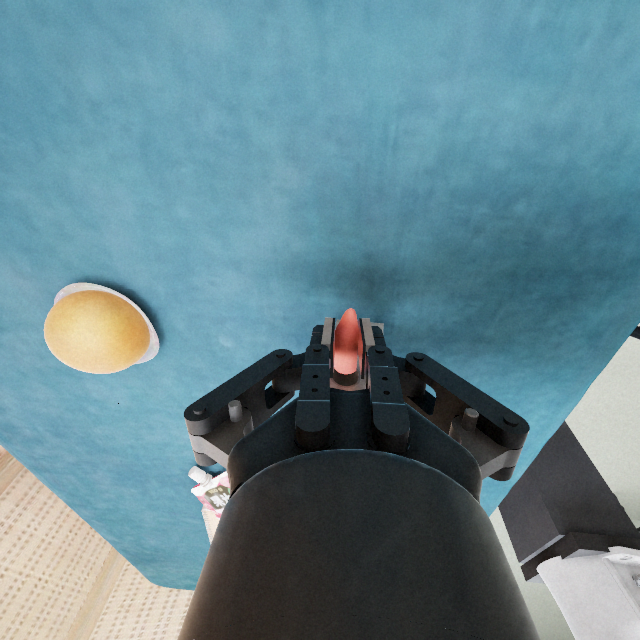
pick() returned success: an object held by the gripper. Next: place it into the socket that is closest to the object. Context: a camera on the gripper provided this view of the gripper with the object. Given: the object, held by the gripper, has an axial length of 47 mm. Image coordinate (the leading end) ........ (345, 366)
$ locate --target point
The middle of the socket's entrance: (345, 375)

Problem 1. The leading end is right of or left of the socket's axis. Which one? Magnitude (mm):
0.0 mm
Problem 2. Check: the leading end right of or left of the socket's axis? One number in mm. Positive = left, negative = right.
0.0
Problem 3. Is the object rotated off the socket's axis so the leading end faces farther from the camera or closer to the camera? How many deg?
Closer, 3°
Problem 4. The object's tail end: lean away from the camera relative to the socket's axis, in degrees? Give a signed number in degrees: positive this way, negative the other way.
3
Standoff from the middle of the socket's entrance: 7.0 mm
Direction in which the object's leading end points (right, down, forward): [0.00, 0.83, 0.55]
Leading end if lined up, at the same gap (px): (345, 368)
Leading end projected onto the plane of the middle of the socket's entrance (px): (345, 373)
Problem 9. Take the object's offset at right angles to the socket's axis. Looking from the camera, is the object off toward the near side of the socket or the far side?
Far side
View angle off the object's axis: 48°
